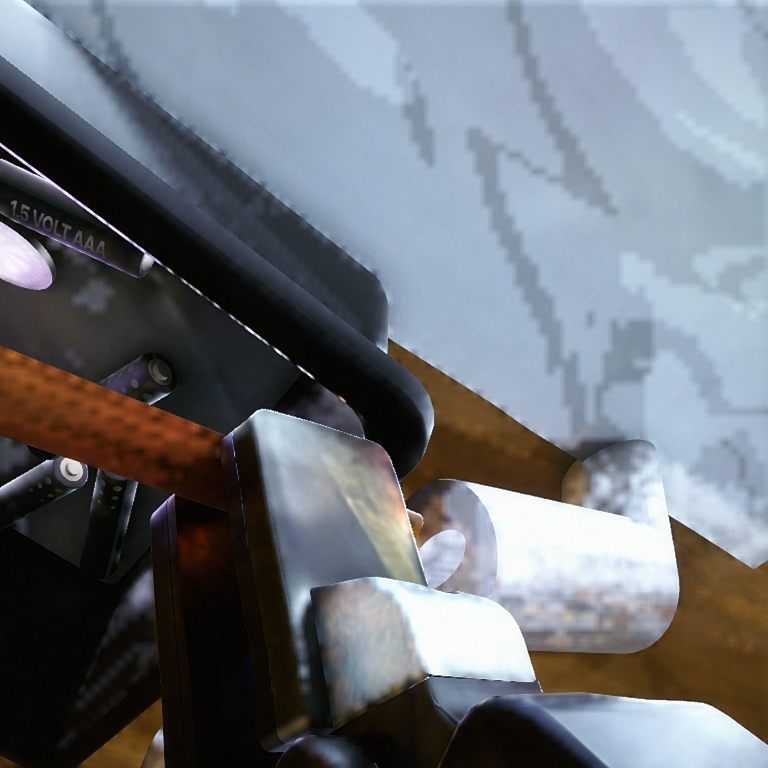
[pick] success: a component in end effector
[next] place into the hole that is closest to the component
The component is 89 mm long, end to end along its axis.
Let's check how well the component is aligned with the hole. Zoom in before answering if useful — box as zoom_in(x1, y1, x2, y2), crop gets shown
zoom_in(120, 230, 590, 700)
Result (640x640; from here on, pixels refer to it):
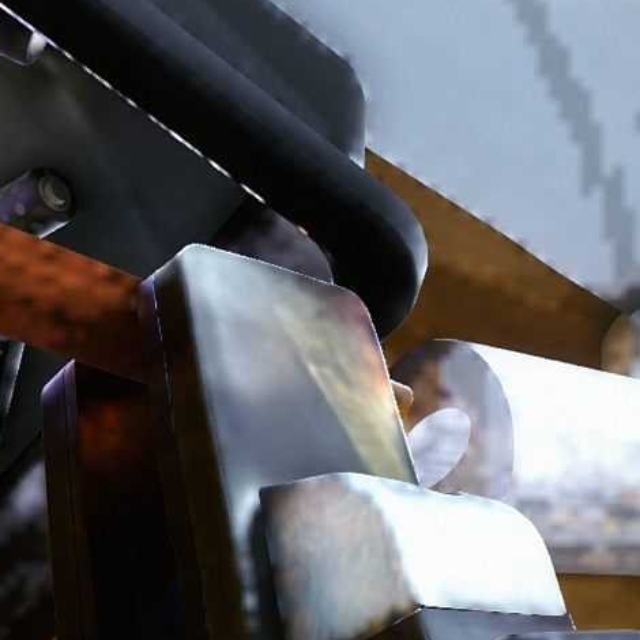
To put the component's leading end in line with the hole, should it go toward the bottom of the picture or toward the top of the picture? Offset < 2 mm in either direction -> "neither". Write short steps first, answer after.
Leading end at (381, 420), hole at (430, 449)
Gap along the axis ≈ 10.7 mm
Pushed straight in, it lands at (450, 430)
Its miss has a component of 21.8 px toward the top of the picture
Scale that way ≈ 8.81 px/mm
Offset = 21.8 / 8.81 = 2.5 mm
Answer: down
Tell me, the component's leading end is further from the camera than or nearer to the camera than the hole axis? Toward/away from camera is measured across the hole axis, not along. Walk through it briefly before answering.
Leading end at (381, 420), hole at (430, 449)
Gap along the axis ≈ 10.7 mm
Pushed straight in, it lands at (450, 430)
Its miss has a component of 17.5 px nearer to the camera
Scale that way ≈ 6.07 px/mm
Offset = 17.5 / 6.07 = 2.9 mm
Answer: nearer
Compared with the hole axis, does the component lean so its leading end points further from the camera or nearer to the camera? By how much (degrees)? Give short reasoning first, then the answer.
If it were straight, the component would be seen about 49° from end-on
It's seen about 52° from end-on
Its back end leans 52 - 49 = 3° further from the camera, so its leading end points nearer to the camera
Answer: 3° nearer
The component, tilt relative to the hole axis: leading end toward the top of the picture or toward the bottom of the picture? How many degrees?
9° down
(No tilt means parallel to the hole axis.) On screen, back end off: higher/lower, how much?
Higher, 9°
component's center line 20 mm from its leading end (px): (231, 365)
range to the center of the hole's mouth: 12.8 cm
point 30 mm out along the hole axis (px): (214, 422)
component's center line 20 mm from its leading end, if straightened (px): (228, 398)
